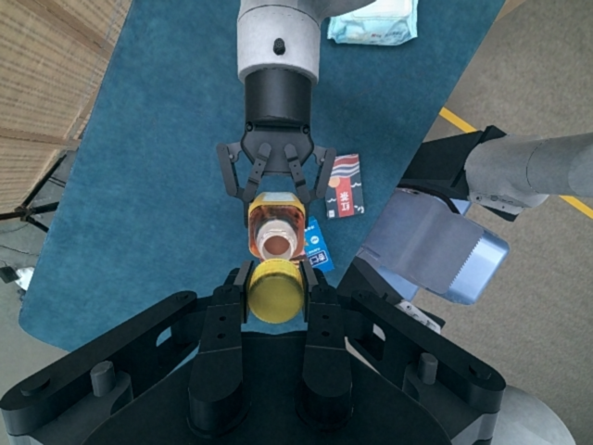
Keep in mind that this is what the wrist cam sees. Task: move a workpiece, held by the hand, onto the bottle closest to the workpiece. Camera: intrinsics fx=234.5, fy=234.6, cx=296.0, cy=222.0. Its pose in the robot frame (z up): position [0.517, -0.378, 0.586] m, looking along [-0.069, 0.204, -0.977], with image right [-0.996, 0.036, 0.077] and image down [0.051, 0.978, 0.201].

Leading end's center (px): (276, 280)
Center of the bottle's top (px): (276, 249)
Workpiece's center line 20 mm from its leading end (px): (276, 299)
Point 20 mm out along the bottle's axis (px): (276, 258)
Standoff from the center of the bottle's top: 32.2 mm
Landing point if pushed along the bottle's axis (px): (276, 261)
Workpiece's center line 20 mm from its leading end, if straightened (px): (276, 296)
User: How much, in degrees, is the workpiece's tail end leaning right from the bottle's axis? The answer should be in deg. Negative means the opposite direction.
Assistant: -1
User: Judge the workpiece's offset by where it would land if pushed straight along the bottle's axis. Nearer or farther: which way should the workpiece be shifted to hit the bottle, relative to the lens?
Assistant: Nearer
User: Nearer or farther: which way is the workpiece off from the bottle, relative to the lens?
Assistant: Farther
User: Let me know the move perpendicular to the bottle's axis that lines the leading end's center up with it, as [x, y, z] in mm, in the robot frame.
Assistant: [-0.5, -9.5, 0.0]
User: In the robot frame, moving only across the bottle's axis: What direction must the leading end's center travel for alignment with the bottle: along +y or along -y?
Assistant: -y
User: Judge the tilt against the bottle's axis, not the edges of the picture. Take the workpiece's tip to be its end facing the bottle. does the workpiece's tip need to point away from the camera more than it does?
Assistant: yes
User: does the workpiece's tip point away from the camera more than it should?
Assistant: no
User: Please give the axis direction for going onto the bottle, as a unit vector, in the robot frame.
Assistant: [0.00, 0.00, -1.00]
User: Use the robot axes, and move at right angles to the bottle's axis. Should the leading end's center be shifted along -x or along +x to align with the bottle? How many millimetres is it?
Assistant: -x, 0.5 mm
